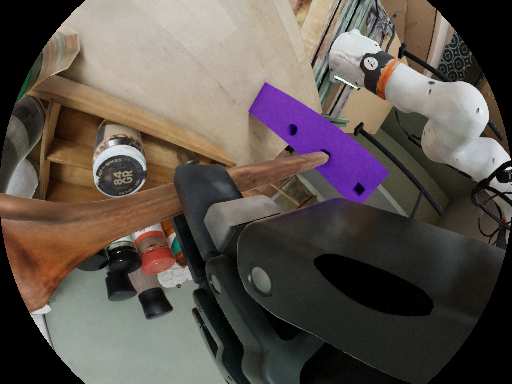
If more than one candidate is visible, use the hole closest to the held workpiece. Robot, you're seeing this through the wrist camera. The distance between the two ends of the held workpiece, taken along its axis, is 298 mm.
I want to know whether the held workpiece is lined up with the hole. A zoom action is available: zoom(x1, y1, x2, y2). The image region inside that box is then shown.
zoom(270, 110, 370, 210)
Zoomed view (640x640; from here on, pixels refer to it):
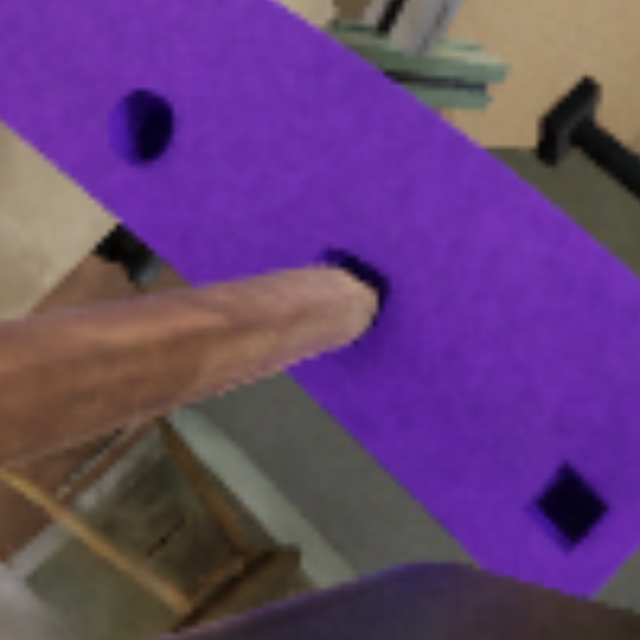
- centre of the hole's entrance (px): [342, 295]
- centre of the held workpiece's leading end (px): [341, 303]
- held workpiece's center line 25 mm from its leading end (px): [295, 313]
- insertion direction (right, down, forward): [0.67, -0.08, 0.74]
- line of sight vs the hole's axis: 20.8°
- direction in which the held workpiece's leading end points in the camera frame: [0.64, -0.24, 0.73]

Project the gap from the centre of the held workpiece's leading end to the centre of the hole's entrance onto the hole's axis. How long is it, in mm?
Hard to tell from this far: probably 0 to 10 mm. A closer look would settle it.
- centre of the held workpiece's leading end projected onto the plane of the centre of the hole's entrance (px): [344, 304]

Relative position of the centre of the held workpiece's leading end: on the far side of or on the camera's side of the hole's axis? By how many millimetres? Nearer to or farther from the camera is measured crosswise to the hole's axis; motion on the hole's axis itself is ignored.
0.9 mm to the camera's side

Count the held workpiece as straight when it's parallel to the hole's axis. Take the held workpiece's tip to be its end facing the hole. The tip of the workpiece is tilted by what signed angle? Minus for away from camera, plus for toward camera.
-4.0°

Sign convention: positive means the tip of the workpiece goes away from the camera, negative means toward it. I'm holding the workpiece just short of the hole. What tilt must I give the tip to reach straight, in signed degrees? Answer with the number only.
-4.0

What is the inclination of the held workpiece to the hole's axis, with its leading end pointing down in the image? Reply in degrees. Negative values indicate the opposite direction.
-8.2

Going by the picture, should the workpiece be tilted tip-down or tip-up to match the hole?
tip-down
